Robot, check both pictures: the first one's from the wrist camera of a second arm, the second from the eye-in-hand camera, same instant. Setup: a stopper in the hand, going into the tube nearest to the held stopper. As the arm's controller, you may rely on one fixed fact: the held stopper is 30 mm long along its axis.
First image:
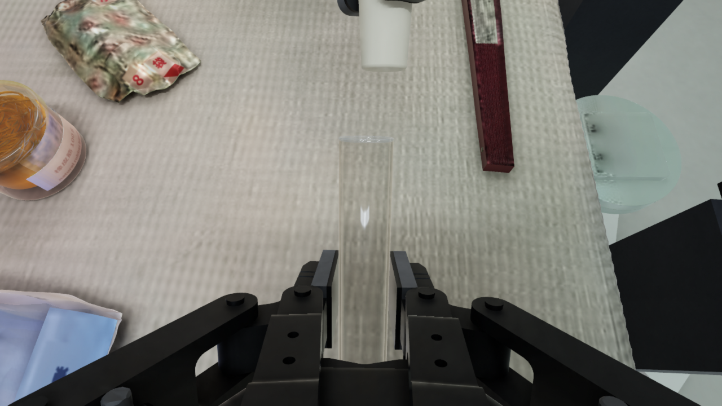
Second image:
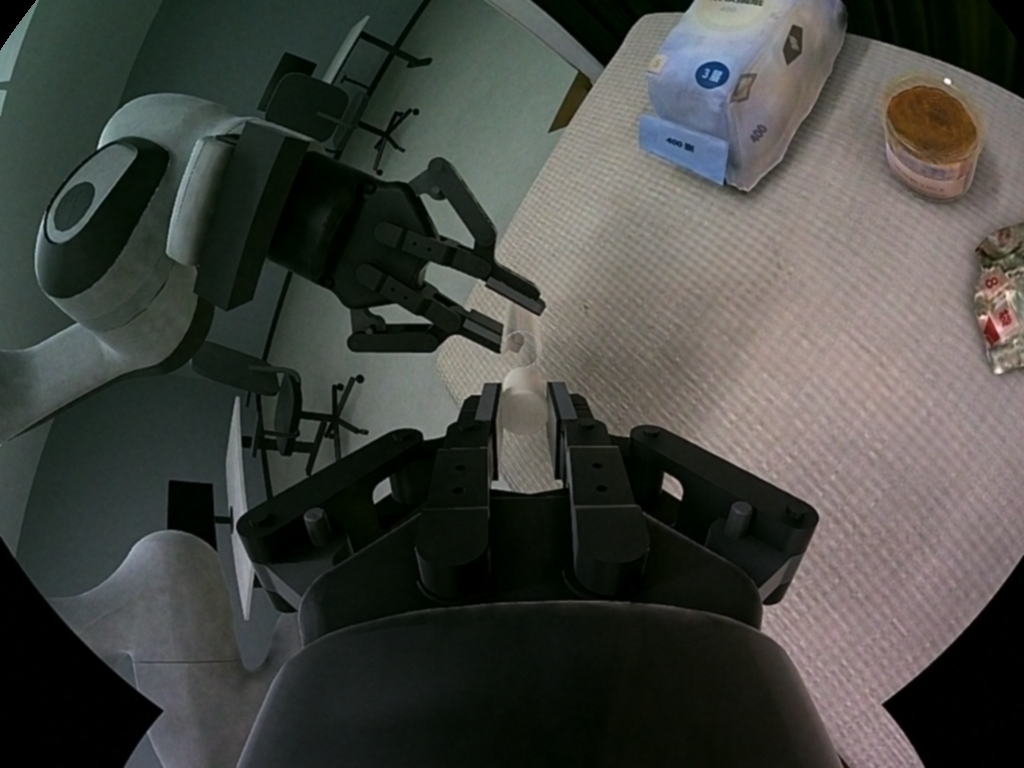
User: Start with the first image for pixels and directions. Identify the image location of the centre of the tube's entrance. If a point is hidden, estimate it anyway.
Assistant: (366, 137)
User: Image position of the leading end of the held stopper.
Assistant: (384, 70)
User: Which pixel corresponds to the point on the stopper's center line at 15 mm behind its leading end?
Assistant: (384, 25)
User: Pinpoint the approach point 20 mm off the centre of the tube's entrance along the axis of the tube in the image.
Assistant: (367, 79)
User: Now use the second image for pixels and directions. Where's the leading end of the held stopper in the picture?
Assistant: (522, 383)
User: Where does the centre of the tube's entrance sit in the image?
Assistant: (521, 350)
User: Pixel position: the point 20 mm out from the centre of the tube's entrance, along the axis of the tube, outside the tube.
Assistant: (521, 365)
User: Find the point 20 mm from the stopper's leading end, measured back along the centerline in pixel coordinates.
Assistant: (523, 403)
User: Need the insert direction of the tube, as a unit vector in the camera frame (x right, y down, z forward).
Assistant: [0.02, -0.40, 0.92]
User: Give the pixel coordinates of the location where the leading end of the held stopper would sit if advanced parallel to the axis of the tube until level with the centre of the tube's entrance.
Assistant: (522, 364)
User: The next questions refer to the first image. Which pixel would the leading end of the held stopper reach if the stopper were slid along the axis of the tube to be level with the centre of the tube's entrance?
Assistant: (382, 136)
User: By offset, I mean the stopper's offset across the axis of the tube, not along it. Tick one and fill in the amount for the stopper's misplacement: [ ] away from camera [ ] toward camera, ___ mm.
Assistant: Away from camera, 4.3 mm
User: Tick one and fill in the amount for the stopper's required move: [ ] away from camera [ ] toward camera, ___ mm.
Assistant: Toward camera, 4.3 mm
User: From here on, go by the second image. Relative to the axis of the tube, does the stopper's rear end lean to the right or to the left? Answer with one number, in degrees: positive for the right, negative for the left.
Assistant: 0
